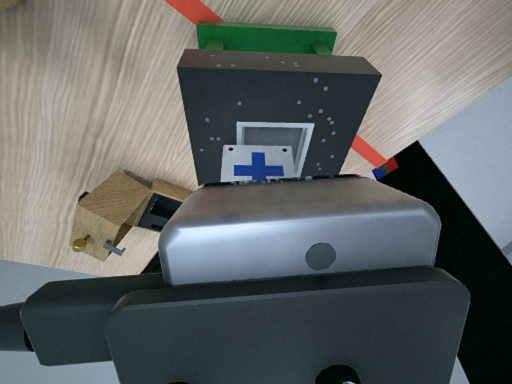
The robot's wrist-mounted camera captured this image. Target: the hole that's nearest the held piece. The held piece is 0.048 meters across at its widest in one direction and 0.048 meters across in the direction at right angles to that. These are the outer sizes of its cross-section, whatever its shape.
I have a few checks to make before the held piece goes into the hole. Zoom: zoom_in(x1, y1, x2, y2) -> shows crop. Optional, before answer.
zoom_in(180, 80, 350, 250)
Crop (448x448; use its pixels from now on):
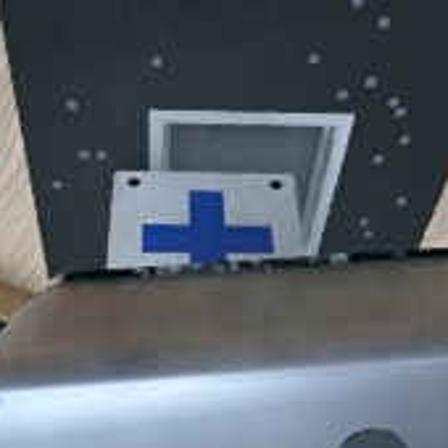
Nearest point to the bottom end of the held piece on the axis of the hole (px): [247, 225]
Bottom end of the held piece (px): [200, 227]
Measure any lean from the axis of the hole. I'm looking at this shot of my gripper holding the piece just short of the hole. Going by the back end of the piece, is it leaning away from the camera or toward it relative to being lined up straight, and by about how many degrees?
Away from the camera, 8°
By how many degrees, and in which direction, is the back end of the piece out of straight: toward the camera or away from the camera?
8°, away from the camera
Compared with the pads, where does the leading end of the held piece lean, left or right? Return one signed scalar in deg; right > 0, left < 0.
0
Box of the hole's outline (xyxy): [161, 123, 337, 252]
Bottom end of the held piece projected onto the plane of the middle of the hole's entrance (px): [198, 196]
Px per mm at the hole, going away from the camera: 2.5
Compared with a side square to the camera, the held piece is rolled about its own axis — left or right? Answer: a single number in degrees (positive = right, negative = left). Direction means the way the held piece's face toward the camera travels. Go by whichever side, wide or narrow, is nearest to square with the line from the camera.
4
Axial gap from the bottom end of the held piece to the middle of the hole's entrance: 14 mm
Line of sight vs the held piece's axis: 50°
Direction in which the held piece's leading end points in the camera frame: [-0.02, -0.83, 0.56]
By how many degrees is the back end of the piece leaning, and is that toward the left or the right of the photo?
3°, toward the left.
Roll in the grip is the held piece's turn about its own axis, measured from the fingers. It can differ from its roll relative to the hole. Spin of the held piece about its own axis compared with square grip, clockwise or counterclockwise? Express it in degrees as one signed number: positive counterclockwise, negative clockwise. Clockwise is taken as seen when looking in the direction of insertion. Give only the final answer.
1
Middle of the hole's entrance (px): [242, 194]
